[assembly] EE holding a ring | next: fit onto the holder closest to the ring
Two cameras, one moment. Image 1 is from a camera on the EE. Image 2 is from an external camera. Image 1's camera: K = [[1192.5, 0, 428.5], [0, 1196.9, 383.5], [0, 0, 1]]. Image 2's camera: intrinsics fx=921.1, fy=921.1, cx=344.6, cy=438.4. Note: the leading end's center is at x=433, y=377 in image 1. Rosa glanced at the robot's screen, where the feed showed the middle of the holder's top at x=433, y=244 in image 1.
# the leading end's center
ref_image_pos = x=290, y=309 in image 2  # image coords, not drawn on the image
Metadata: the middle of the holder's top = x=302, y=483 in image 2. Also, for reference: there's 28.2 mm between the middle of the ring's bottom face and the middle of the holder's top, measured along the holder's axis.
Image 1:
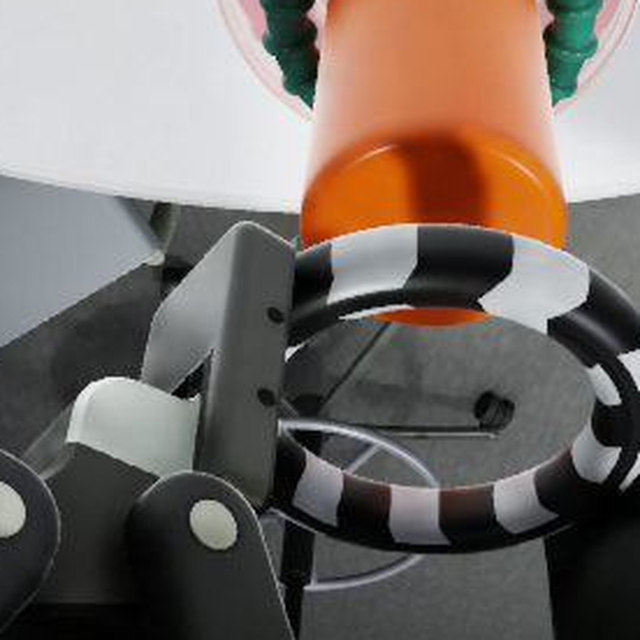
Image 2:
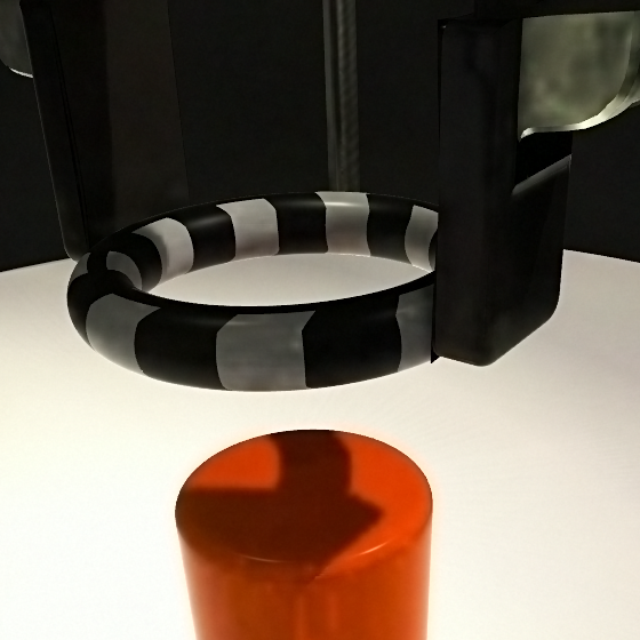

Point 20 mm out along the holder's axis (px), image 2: x=295, y=368
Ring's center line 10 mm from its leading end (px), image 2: x=285, y=241
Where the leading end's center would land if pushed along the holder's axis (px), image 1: x=432, y=233
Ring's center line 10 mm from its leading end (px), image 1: x=432, y=436

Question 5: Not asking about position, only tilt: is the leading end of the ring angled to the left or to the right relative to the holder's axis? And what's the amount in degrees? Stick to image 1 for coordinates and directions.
Right, 1 deg

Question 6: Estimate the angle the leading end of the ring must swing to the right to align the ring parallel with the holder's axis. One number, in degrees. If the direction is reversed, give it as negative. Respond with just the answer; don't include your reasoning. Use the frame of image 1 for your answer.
-1
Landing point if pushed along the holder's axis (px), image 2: x=301, y=476
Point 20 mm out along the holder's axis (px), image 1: x=433, y=343

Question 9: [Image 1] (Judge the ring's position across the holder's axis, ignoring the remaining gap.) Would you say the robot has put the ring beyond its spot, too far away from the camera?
No

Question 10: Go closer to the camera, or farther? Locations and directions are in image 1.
Farther.

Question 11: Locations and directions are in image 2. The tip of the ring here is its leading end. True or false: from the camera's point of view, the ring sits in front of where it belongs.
False

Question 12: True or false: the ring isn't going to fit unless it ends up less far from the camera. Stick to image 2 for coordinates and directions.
True

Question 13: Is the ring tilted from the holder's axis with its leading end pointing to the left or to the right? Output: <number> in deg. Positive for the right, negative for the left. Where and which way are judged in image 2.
1
